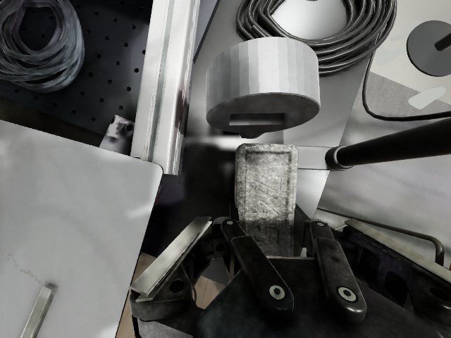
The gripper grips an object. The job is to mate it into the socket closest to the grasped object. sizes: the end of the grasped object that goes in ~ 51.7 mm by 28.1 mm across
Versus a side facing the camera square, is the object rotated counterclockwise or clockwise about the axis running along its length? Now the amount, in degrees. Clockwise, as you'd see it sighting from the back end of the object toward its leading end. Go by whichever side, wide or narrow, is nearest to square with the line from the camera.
11° clockwise

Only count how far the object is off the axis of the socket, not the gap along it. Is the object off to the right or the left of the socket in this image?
The right

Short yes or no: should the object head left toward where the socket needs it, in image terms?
Yes

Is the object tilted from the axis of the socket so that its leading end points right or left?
right

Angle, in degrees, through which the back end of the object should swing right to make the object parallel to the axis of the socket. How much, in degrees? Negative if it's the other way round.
3

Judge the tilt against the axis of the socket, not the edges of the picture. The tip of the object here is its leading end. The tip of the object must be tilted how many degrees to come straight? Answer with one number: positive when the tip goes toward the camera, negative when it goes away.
-7°

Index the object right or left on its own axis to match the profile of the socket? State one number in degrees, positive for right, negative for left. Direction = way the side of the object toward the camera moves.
1

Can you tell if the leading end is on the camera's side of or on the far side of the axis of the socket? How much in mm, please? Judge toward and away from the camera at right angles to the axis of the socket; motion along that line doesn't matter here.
Hard to tell from this view: probably between 3.0 mm to the far side and 14.0 mm to the far side. A closer look or another angle would help.

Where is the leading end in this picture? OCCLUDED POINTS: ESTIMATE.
(264, 143)

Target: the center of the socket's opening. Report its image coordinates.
(259, 119)

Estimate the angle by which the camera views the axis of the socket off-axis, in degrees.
71

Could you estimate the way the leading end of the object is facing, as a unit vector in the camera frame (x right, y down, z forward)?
[0.02, -1.00, -0.07]

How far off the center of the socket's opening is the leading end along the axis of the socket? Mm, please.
19.7 mm

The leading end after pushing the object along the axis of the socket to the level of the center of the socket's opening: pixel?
(264, 121)

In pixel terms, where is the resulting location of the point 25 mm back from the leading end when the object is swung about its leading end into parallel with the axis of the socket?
(265, 171)

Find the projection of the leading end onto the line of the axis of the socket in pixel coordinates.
(260, 142)

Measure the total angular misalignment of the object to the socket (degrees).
8
